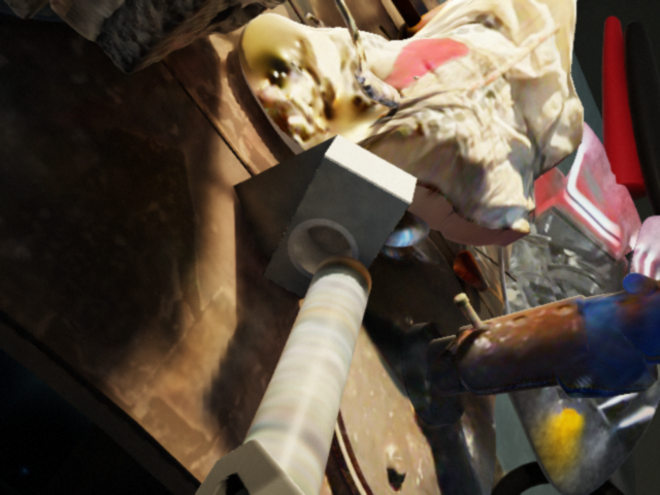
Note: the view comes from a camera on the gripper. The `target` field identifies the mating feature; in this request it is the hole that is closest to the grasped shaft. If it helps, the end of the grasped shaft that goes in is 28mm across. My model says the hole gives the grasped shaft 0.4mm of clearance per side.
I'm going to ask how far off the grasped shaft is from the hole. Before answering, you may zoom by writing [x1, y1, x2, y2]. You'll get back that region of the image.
[230, 160, 530, 460]
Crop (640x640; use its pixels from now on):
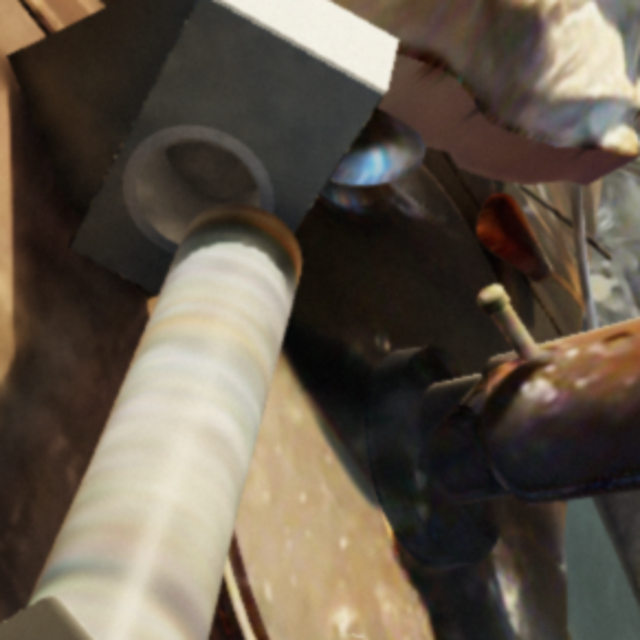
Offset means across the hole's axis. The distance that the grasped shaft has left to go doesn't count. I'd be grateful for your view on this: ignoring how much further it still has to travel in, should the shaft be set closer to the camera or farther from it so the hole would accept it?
closer
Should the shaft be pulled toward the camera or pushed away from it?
pulled
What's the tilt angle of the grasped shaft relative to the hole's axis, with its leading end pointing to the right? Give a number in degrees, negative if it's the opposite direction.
-1
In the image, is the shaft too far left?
No
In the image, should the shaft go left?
Yes
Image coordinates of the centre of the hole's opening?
(197, 195)
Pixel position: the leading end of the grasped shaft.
(241, 254)
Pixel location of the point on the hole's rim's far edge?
(178, 244)
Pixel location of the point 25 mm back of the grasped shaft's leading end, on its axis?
(220, 316)
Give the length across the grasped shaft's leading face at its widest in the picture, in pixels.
123 px
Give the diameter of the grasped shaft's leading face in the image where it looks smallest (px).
101 px
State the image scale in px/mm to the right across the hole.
4.4
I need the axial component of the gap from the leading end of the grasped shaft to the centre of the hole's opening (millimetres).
1.3 mm
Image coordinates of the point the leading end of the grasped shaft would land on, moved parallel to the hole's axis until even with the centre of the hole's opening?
(242, 251)
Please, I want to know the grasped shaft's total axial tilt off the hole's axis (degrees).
1 degree
